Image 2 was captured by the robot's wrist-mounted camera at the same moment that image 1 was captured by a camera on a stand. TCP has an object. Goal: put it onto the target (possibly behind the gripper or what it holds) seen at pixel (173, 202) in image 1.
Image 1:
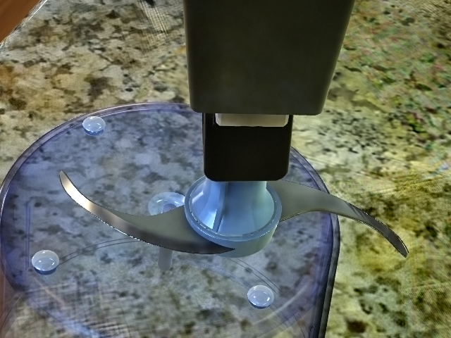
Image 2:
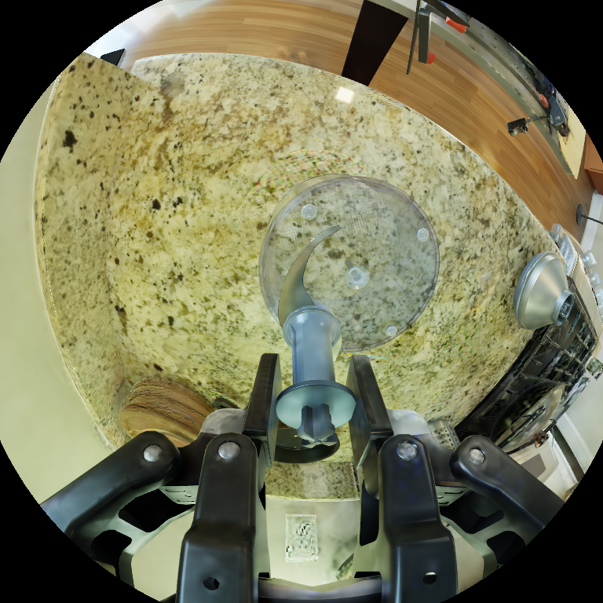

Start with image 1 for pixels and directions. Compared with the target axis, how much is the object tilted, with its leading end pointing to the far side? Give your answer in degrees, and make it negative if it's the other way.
1
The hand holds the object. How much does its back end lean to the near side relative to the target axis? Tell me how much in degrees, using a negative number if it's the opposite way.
1
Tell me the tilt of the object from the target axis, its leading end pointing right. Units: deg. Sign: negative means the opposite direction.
1
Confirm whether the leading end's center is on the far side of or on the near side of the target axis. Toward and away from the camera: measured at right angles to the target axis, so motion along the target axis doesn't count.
Near side
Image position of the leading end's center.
(230, 226)
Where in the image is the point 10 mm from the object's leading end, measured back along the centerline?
(233, 202)
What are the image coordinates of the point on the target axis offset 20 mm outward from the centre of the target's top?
(177, 157)
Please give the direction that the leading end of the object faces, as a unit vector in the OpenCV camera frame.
[-0.08, 0.72, 0.68]
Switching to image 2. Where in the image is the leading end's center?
(311, 323)
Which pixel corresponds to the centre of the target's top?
(358, 280)
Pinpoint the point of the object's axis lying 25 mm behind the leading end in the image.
(312, 352)
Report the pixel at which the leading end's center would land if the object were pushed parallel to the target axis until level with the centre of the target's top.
(309, 305)
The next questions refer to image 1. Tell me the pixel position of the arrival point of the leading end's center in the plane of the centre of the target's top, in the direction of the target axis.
(223, 268)
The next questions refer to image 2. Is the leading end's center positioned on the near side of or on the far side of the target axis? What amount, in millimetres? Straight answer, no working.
6 mm to the far side
